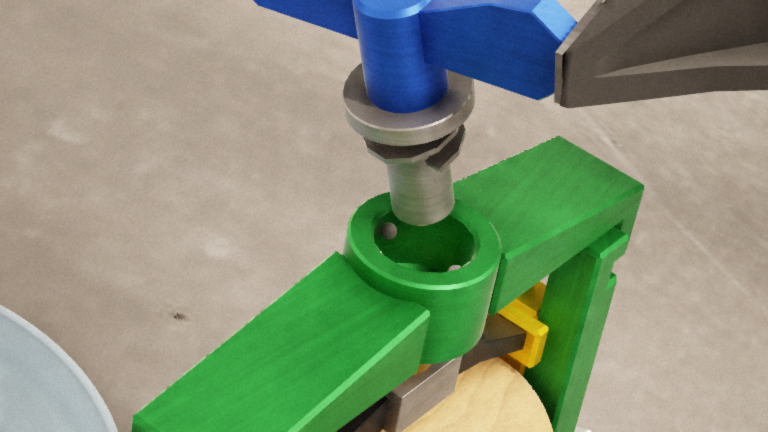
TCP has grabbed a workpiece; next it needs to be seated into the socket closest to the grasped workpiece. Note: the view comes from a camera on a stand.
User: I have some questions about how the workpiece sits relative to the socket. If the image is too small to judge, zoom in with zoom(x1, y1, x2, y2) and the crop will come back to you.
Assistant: zoom(240, 0, 600, 360)
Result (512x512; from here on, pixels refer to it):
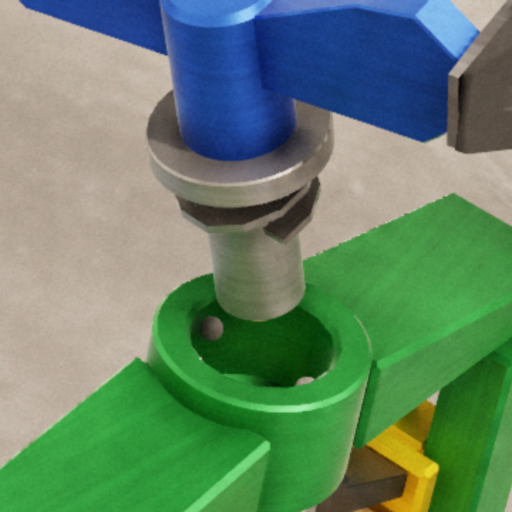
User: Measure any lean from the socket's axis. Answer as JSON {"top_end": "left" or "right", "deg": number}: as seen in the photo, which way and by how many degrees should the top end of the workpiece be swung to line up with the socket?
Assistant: {"top_end": "right", "deg": 13.8}
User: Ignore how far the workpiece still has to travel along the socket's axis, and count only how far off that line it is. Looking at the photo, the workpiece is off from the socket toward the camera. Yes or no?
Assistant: No
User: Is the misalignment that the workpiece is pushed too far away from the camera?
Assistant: Yes
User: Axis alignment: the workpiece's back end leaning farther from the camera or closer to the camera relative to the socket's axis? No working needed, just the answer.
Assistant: Closer
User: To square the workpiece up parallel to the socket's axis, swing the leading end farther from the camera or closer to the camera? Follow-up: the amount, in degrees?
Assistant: Closer, 7.2°
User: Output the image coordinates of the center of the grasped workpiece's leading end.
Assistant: [261, 297]
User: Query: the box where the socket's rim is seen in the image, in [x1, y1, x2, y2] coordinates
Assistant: [190, 290, 336, 384]
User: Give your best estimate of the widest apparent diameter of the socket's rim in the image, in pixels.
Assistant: 149 px
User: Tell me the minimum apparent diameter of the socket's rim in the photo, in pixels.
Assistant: 91 px
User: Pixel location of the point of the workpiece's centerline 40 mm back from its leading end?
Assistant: [230, 63]
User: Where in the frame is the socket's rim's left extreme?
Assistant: [189, 321]
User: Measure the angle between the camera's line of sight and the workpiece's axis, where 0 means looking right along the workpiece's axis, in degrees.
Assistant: 47.5°
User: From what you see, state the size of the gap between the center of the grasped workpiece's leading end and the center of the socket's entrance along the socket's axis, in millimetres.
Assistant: 4.1 mm
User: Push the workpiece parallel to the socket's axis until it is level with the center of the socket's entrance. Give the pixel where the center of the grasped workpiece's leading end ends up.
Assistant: [257, 321]
